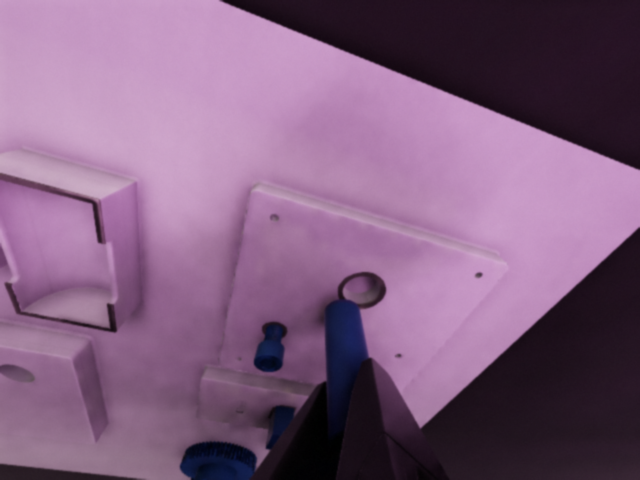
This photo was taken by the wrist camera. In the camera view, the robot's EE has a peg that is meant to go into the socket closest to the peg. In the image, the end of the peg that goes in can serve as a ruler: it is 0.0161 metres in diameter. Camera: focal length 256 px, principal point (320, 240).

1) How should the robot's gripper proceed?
Shift the peg 10 mm right and 5 mm to the near side. Then guide it straight in.
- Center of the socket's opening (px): (361, 291)
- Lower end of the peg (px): (341, 311)
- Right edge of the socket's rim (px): (380, 288)
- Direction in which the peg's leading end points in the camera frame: [-0.01, -0.51, 0.86]
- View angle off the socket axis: 43°
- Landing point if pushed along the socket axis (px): (341, 302)
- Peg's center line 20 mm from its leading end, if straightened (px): (345, 351)
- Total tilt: 1°
